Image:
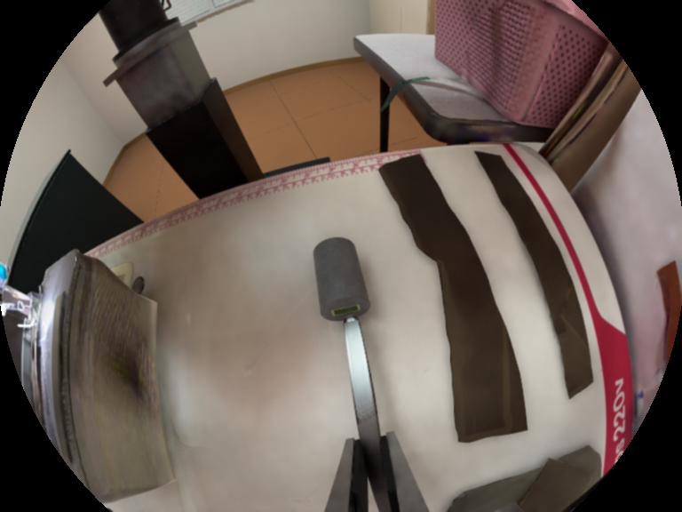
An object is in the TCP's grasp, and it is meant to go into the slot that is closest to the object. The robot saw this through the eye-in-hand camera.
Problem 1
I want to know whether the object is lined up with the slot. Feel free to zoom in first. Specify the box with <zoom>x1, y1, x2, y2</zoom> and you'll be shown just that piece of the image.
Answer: <zoom>290, 280, 390, 380</zoom>
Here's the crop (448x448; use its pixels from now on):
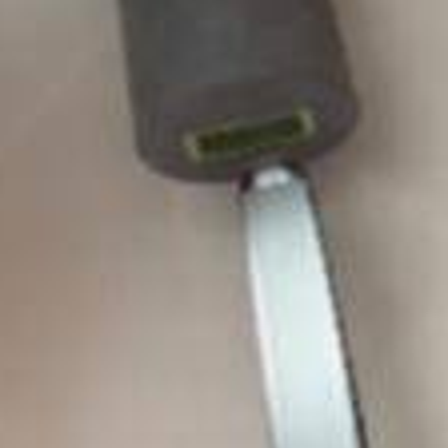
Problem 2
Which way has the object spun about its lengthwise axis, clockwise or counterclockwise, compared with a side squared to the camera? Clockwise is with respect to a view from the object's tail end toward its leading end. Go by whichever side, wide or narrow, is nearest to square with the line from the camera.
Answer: counterclockwise
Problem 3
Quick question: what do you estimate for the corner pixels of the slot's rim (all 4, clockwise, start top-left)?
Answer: [190, 137], [302, 112], [307, 134], [199, 158]
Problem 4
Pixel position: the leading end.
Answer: [268, 156]
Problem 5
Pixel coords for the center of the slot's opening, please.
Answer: [250, 136]
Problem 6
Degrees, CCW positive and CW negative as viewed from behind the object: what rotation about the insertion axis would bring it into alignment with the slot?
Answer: -9°
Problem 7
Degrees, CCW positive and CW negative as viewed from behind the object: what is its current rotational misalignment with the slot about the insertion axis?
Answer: 9°
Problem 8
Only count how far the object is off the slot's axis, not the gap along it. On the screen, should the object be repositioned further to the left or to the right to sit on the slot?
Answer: It should be repositioned further to the left.
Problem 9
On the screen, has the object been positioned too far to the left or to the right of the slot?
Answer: It has been positioned too far to the right.
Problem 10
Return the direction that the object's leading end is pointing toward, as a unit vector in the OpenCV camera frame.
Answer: [-0.14, -0.76, 0.64]
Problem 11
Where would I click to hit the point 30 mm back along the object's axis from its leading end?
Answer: [309, 373]
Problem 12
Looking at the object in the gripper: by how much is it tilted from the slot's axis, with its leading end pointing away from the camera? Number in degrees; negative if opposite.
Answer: 0
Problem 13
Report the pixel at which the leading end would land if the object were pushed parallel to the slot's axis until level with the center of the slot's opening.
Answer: [264, 139]
